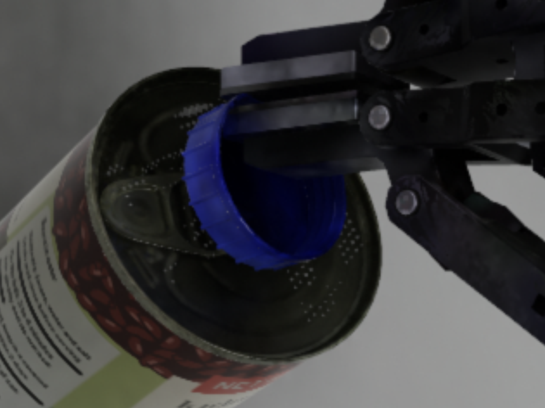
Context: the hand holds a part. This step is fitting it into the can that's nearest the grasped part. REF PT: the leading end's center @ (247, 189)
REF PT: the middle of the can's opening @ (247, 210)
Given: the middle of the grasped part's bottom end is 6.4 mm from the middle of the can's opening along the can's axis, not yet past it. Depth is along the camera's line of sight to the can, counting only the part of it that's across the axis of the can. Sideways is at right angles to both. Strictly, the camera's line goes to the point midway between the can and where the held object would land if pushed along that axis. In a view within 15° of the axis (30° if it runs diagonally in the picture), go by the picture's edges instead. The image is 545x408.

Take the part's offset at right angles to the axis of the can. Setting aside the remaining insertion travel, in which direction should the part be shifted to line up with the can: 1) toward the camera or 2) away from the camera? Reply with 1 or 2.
2
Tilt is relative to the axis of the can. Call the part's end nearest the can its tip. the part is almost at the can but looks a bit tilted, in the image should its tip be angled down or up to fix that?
its tip should be angled down.
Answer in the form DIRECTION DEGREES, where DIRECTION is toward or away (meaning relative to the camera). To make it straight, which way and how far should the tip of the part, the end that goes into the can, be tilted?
away 6
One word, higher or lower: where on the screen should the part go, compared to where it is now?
lower
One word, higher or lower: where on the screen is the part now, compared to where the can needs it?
higher
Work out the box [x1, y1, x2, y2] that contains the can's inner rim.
[95, 70, 378, 357]
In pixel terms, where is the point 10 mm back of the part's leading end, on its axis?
(279, 176)
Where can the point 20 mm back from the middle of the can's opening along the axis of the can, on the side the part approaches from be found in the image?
(293, 173)
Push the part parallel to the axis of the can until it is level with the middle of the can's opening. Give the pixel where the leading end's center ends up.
(233, 200)
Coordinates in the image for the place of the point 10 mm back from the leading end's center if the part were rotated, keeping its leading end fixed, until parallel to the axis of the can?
(270, 170)
